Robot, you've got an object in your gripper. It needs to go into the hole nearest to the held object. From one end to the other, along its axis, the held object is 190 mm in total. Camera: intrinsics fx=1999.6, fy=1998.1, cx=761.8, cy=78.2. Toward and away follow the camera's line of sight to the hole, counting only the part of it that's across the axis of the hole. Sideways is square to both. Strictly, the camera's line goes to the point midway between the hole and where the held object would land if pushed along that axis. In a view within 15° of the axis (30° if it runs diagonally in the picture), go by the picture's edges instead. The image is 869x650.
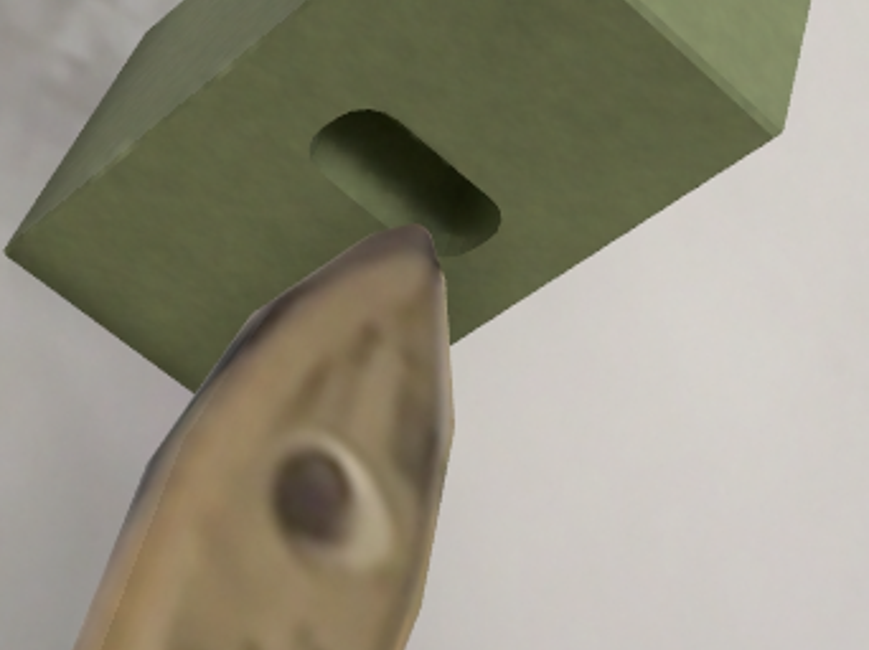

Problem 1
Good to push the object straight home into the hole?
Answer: No. Swing the object's tail end 3° to the far side, pivoting on its leading end. Move the object 0.21 cm left and 0.52 cm to the far side. Then slide it straight in.
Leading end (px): (408, 237)
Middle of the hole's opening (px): (405, 185)
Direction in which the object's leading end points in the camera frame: [0.10, -0.58, 0.81]
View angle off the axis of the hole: 45°
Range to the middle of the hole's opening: 18.8 cm
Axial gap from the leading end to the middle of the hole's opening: 1.10 cm
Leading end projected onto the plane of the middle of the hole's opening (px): (442, 156)
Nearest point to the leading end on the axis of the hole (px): (370, 266)
